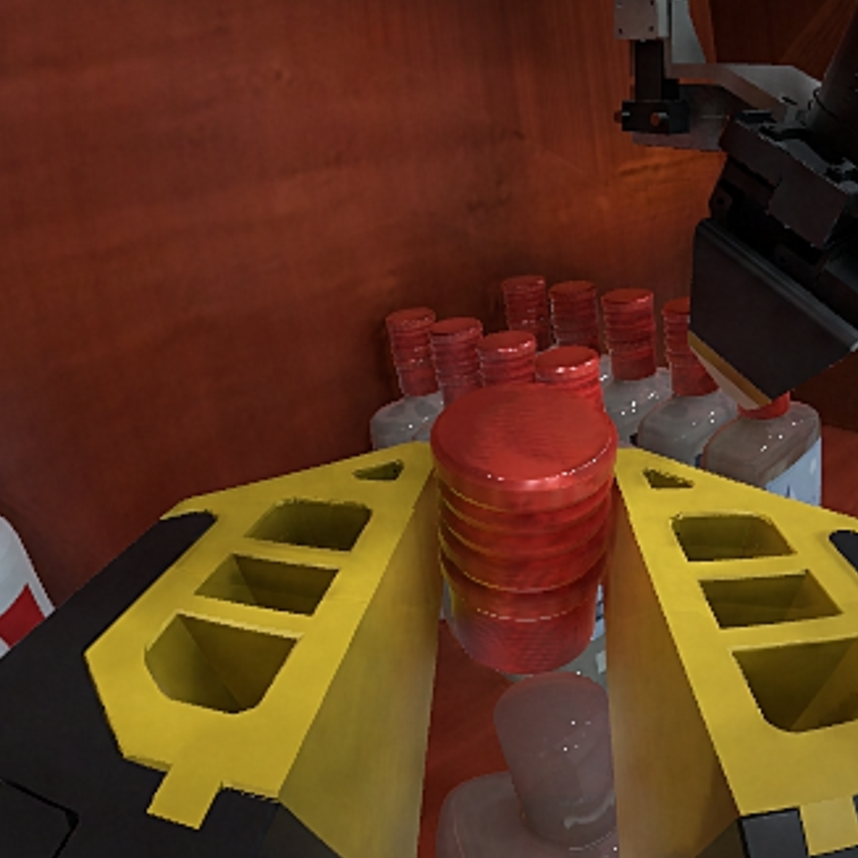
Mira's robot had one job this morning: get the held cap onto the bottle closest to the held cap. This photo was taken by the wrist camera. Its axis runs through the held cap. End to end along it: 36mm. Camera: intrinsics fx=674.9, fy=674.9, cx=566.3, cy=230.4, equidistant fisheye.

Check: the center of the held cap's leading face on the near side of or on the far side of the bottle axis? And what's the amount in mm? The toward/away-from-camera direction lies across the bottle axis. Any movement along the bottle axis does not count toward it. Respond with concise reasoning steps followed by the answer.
Lower end at [524, 622], bottle at [551, 711]
Gap along the axis ≈ 16.8 mm
Pushed straight on, it lands at [539, 693]
Its miss has a component of 19.9 px to the far side
Scale that way ≈ 4.42 px/mm
Offset = 19.9 / 4.42 = 4.5 mm
=> Far side, 4.5 mm
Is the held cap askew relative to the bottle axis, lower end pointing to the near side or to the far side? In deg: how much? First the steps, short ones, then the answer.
Lower end at [524, 622]
30 mm back along its center line: [523, 469]
If it were straight, that would be at [491, 452]
The difference has a component of 17.4 px to the near side
At about 3.74 px/mm, that's 17.4 / 3.74 = 4.7 mm
Its top leans asin(4.7 / 30) = 9° that way, so its lower end points to the far side
=> Far side, 9 deg
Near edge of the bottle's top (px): [561, 754]
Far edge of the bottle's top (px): [542, 672]
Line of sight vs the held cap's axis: 39 deg
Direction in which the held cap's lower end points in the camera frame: [-0.03, 0.95, 0.30]
